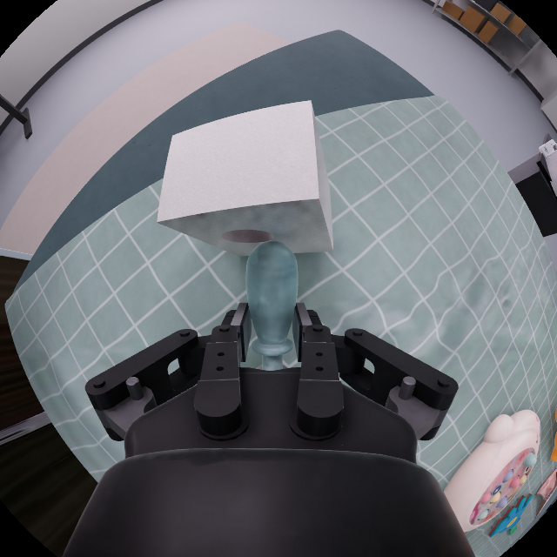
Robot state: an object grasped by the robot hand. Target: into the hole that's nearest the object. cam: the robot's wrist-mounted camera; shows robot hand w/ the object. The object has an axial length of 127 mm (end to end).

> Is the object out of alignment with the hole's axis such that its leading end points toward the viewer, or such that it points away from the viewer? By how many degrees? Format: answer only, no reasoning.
Toward, 9°
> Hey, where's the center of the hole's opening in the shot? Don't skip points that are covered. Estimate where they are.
(247, 236)
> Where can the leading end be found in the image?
(272, 240)
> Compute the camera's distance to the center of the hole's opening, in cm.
15.1 cm
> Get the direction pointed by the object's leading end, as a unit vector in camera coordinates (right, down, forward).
[0.00, -1.00, -0.06]
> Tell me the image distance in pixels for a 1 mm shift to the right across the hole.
1.6
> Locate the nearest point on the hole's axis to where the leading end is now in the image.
(247, 240)
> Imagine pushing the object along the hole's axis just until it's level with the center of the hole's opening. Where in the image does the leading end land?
(272, 236)
